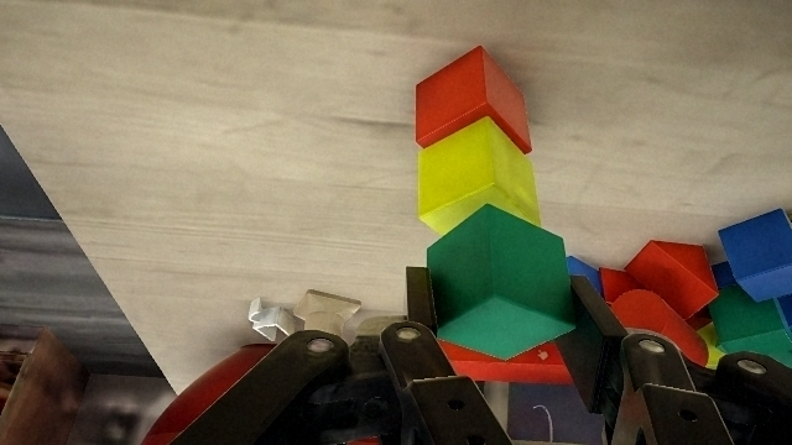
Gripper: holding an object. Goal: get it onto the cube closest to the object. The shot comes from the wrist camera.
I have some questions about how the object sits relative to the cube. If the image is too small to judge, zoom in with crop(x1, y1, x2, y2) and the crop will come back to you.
crop(330, 90, 620, 380)
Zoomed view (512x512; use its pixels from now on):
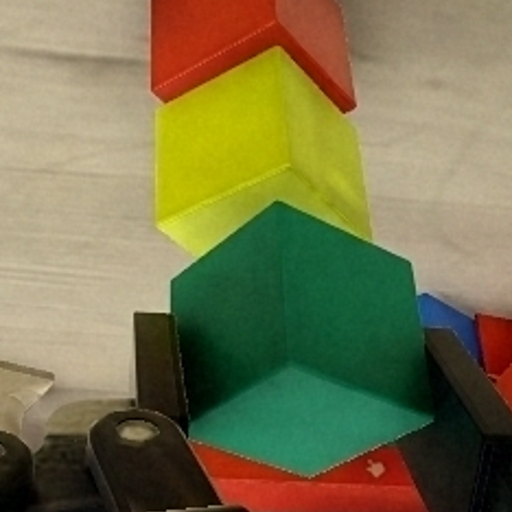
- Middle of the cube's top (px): (265, 237)
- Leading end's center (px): (288, 269)
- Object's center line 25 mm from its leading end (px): (298, 403)
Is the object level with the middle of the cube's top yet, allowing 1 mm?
No
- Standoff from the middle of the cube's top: 11.5 mm
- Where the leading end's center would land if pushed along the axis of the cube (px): (283, 215)
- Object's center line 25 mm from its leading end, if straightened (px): (299, 403)
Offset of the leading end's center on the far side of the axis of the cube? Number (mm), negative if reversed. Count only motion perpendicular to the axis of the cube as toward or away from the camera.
-6.3
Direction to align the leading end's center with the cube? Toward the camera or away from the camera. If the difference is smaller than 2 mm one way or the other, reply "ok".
Away
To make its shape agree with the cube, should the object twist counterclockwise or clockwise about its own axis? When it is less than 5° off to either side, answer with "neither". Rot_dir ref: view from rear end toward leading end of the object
Clockwise
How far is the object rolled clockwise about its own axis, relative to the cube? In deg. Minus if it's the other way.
-17
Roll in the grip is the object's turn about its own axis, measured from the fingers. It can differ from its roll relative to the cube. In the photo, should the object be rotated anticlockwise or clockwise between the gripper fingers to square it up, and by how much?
It should be rotated 31° anticlockwise between the fingers.
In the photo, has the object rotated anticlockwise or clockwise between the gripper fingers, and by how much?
It has rotated 31° clockwise between the fingers.
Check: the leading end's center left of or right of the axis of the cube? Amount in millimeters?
Right, 3.5 mm
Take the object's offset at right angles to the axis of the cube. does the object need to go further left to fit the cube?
yes
